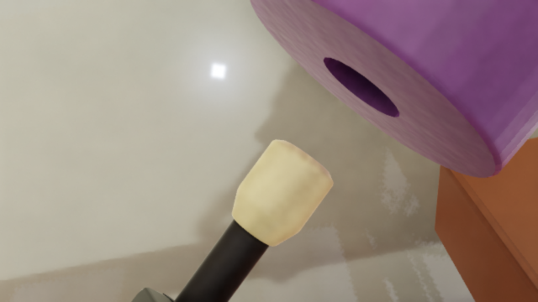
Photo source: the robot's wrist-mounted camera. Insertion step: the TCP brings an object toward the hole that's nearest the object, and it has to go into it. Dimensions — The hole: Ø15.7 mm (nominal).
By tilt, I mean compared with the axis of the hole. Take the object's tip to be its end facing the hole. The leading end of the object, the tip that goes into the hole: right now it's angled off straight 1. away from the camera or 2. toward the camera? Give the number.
1

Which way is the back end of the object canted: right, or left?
It's canted right.
